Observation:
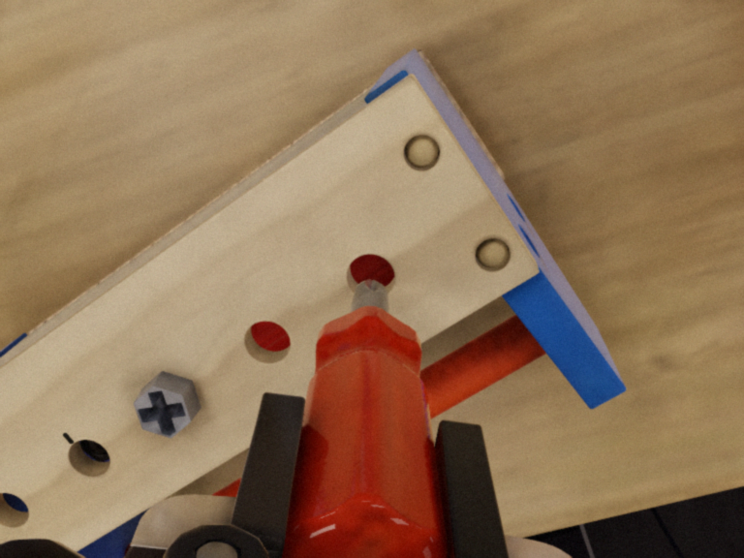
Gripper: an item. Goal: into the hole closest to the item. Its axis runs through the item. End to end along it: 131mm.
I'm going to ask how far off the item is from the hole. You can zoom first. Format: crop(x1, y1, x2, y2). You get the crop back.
crop(330, 230, 430, 330)
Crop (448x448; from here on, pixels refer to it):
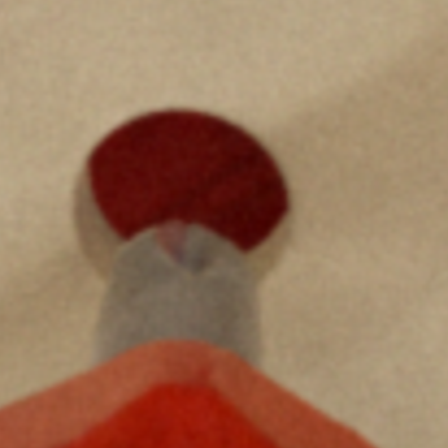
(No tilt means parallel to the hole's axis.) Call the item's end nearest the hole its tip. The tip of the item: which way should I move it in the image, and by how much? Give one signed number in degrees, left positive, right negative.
-4°
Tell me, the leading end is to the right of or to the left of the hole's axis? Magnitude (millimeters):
0.6 mm right
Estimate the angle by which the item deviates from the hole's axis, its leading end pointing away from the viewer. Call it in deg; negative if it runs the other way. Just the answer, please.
3
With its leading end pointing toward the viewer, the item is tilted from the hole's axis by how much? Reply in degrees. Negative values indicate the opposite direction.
-3
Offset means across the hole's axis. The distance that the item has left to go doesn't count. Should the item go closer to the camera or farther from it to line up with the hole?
Farther
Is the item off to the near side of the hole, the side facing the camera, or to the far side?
near
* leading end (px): [180, 248]
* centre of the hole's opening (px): [180, 212]
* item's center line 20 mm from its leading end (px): [177, 351]
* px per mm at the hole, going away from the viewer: 13.6
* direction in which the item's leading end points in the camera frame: [0.01, -0.30, 0.95]
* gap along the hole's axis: 9.4 mm
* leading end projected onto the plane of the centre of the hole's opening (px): [192, 200]
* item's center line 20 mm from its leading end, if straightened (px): [153, 362]
